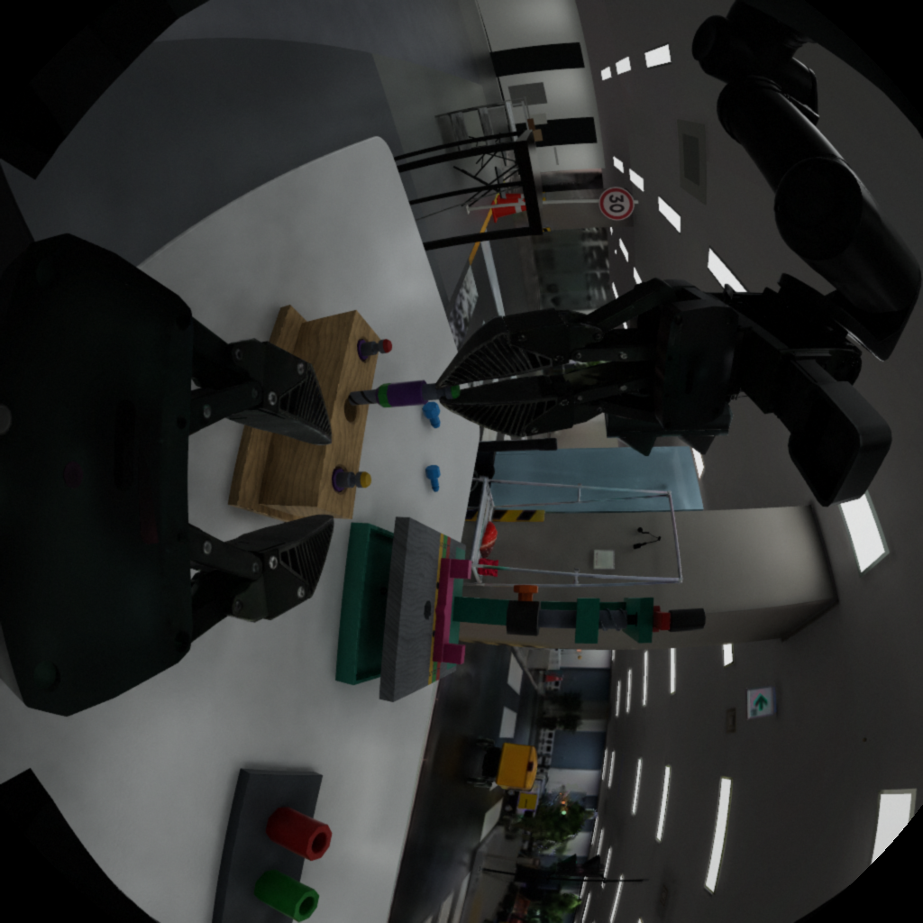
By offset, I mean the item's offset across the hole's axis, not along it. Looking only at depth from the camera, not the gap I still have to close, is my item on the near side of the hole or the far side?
It's on the near side.
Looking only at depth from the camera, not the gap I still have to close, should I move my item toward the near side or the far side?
Toward the far side.
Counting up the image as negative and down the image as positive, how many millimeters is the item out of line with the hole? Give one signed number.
-7.5 mm
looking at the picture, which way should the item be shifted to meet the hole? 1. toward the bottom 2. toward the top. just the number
1
